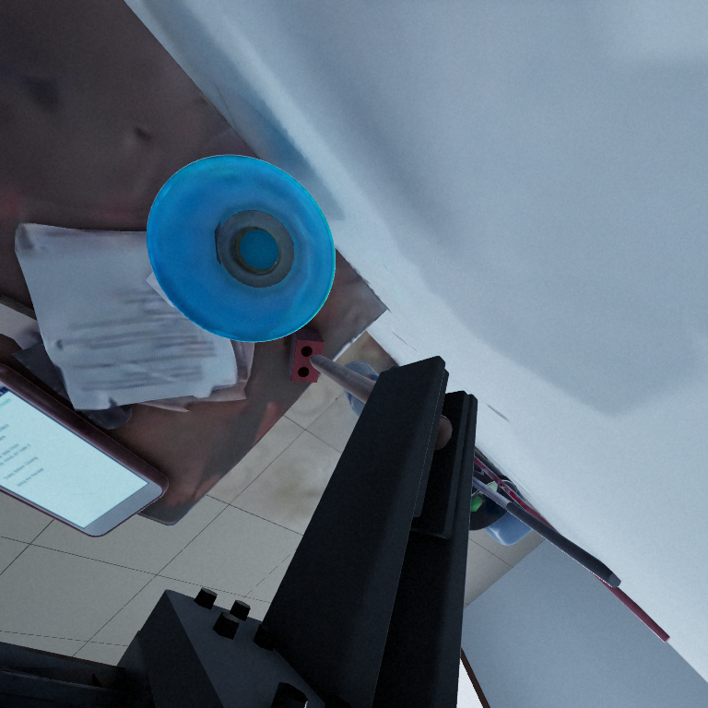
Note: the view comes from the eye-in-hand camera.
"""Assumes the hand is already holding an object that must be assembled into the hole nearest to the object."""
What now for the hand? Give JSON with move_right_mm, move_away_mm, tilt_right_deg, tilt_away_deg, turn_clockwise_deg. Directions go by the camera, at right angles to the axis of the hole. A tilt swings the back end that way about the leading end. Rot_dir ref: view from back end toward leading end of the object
{"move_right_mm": -1.2, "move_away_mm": -1.5, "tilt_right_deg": -10, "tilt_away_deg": 11, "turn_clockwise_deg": 0}

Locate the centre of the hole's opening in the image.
[306, 351]

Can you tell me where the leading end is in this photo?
[310, 357]

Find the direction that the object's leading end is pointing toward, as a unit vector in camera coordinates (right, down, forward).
[-0.39, -0.14, 0.91]

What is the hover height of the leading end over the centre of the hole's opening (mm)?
9

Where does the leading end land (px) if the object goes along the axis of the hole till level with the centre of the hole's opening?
[308, 352]
